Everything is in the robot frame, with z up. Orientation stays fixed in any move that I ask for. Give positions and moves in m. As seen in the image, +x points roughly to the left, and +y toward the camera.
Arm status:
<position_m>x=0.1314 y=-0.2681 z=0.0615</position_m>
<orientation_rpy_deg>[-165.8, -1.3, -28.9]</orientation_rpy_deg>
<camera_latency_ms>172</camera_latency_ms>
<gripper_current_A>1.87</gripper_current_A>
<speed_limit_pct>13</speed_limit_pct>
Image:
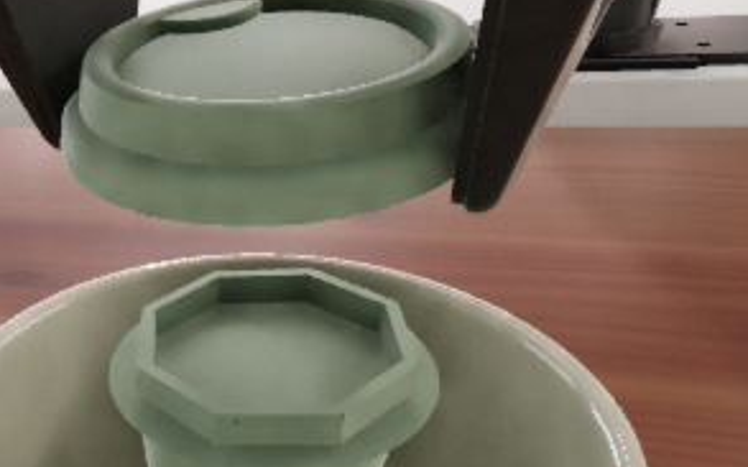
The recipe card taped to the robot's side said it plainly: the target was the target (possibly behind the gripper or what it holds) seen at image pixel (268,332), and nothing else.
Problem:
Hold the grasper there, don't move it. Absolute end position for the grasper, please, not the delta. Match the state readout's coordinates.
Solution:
x=0.1314 y=-0.2681 z=0.0615
